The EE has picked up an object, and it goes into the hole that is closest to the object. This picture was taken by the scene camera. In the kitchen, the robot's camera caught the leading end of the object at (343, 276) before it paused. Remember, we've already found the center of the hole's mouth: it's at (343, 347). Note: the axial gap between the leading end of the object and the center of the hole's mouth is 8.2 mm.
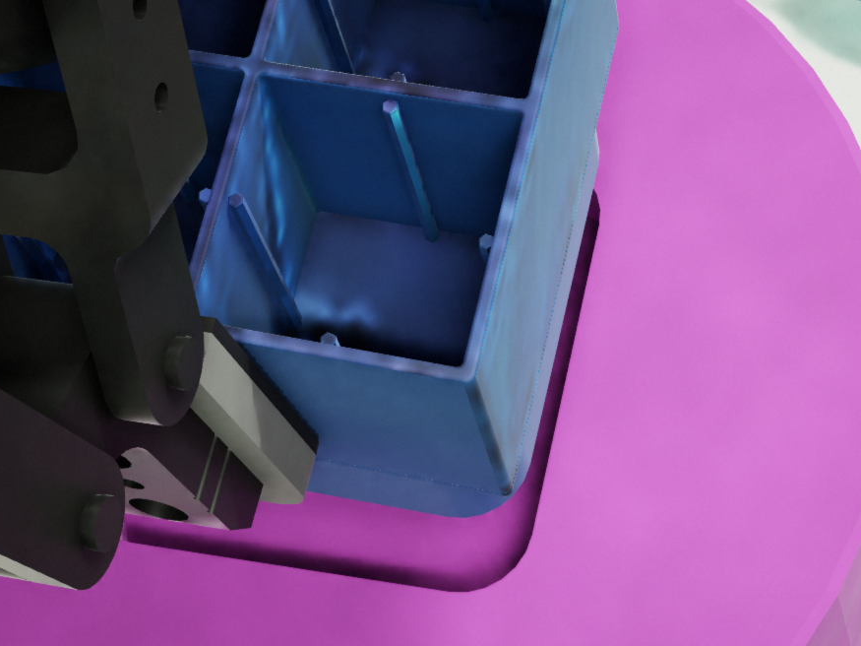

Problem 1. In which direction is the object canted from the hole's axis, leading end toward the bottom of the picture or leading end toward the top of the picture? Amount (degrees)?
1 degree up
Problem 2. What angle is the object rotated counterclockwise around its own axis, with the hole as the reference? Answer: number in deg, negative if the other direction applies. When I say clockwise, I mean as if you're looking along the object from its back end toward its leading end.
-1
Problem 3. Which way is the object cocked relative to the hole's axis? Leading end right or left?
Left
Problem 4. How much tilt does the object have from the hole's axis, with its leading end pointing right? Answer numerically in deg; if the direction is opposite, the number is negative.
-5
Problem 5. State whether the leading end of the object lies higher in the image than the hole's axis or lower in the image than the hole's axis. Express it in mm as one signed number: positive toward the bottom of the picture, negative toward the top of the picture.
-6.2
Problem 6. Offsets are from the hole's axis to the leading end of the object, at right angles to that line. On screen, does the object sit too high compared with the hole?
Yes
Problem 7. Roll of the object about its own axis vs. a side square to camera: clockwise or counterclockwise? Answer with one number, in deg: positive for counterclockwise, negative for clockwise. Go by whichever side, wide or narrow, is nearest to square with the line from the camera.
-35
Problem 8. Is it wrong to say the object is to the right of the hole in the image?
No
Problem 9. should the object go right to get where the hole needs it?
no
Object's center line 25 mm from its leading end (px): (306, 189)
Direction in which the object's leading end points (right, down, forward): [0.13, 0.41, 0.90]
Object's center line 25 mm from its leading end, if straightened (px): (286, 186)
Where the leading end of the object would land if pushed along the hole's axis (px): (360, 302)
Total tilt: 6 degrees
